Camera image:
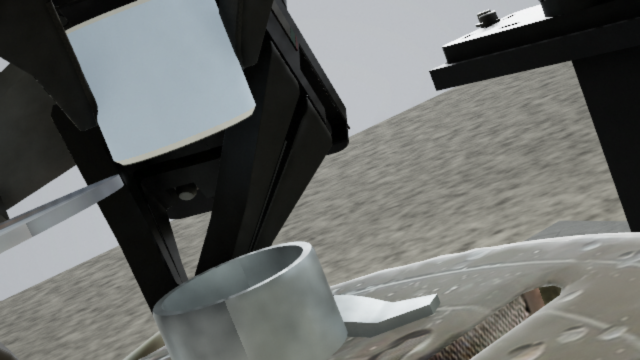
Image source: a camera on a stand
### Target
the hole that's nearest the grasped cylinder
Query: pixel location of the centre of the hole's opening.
[232, 277]

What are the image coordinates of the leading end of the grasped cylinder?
[187, 138]

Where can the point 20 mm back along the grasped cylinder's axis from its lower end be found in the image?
[154, 56]

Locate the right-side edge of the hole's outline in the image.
[302, 247]

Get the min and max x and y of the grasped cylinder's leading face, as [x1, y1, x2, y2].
[116, 110, 257, 167]

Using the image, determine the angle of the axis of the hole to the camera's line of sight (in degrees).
78

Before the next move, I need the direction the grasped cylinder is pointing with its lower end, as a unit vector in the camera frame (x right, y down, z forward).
[0.36, 0.92, 0.16]

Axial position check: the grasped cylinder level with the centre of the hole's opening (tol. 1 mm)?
No

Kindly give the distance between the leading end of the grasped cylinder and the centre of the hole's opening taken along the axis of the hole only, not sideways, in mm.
33

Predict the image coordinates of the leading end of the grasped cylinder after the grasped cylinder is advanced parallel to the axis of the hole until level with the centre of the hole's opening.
[242, 270]
